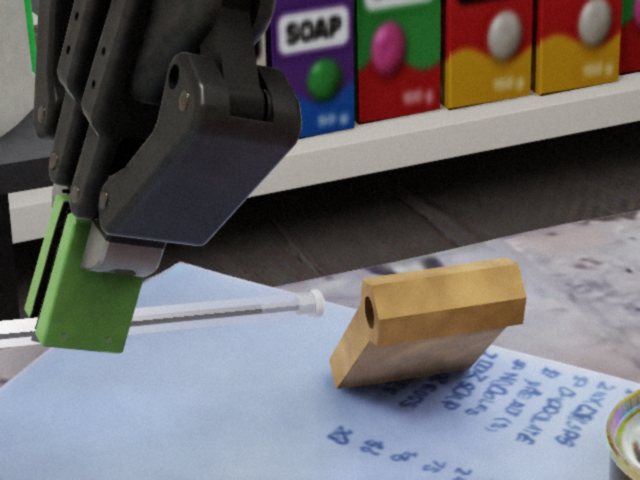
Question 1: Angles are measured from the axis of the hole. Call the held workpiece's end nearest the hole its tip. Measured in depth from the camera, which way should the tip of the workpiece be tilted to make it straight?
Toward the camera
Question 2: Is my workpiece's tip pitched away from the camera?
Yes.
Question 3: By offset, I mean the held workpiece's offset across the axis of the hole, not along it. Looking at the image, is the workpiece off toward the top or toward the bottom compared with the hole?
It's off toward the top of the image.
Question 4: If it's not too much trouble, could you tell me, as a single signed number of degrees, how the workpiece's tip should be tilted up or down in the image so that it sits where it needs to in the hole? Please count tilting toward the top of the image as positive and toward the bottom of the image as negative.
+3°
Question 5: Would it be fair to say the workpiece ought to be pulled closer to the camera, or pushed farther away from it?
pushed
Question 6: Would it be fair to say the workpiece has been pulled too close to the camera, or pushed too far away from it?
pulled
